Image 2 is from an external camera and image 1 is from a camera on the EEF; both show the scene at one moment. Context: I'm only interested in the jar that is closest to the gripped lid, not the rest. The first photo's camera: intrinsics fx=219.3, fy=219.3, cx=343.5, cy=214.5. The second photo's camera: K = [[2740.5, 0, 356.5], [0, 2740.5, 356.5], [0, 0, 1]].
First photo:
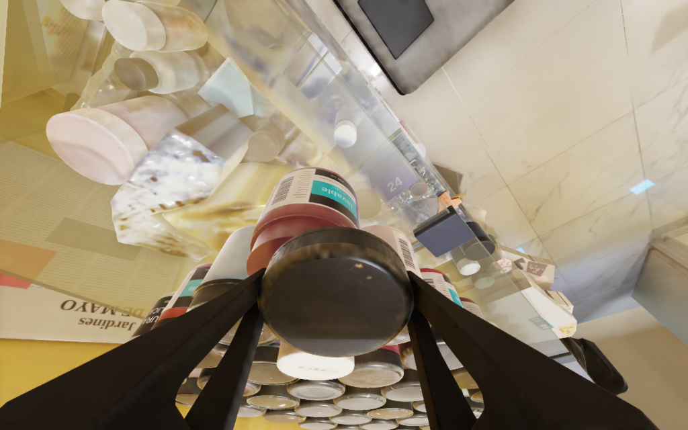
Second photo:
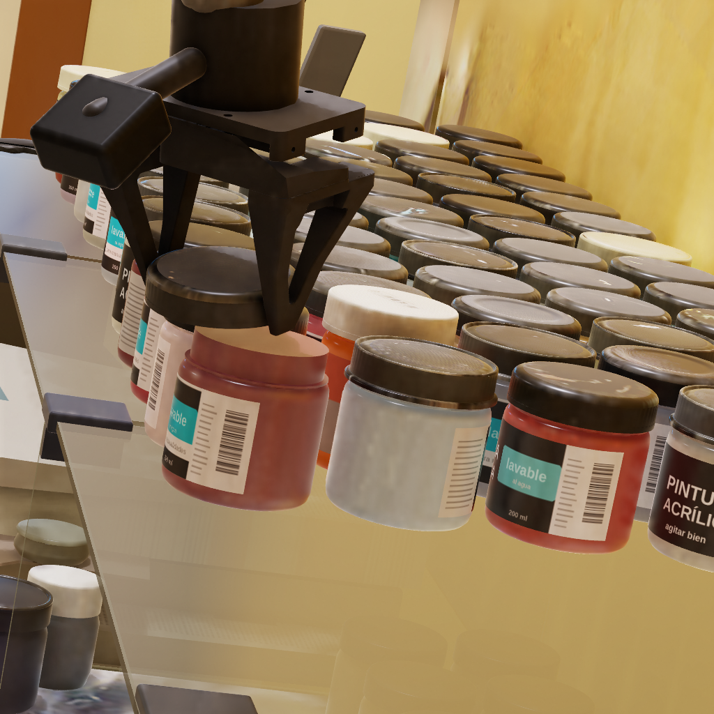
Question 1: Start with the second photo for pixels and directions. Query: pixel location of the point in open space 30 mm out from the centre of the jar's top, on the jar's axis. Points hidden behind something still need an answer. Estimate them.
[273, 273]
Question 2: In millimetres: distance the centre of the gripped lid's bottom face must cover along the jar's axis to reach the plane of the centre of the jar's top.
12.6 mm
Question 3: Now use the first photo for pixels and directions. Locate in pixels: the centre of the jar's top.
[302, 275]
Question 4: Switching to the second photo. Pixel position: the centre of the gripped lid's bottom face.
[222, 301]
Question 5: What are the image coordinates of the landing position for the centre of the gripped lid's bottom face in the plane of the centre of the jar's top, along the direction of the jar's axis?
[217, 328]
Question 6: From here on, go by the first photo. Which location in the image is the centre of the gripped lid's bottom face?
[336, 287]
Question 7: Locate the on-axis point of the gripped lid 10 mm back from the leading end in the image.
[336, 303]
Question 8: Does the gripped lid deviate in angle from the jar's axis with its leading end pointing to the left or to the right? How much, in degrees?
1° right
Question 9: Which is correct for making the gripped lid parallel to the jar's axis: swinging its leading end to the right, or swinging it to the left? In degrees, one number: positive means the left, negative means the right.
1
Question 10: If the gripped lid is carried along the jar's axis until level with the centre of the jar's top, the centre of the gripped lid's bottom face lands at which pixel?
[337, 267]
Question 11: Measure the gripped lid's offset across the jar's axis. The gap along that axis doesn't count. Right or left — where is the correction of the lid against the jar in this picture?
Left
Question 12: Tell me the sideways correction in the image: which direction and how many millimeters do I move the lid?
Left, 18.3 mm
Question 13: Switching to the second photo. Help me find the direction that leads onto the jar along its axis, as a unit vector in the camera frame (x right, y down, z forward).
[-0.18, 0.96, 0.20]
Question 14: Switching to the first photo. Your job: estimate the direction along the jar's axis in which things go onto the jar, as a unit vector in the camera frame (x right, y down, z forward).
[0.00, -0.61, 0.79]
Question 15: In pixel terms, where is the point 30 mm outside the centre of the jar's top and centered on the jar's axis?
[292, 331]
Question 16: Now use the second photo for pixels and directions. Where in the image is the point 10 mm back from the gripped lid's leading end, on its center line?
[223, 280]
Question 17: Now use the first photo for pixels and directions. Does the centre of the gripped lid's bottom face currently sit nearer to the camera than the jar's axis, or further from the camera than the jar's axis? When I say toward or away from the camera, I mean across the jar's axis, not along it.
Nearer
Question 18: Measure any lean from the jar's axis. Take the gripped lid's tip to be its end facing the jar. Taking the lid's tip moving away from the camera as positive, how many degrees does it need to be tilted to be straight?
-11°
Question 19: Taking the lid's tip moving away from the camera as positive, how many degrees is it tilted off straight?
11°
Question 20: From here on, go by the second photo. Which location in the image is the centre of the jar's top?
[262, 338]
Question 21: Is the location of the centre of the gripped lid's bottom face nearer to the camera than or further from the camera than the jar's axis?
Further
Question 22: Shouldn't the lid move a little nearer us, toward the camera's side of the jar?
Yes
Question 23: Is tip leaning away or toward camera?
away
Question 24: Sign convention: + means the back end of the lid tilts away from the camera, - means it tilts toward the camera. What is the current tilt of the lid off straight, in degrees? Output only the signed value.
-10
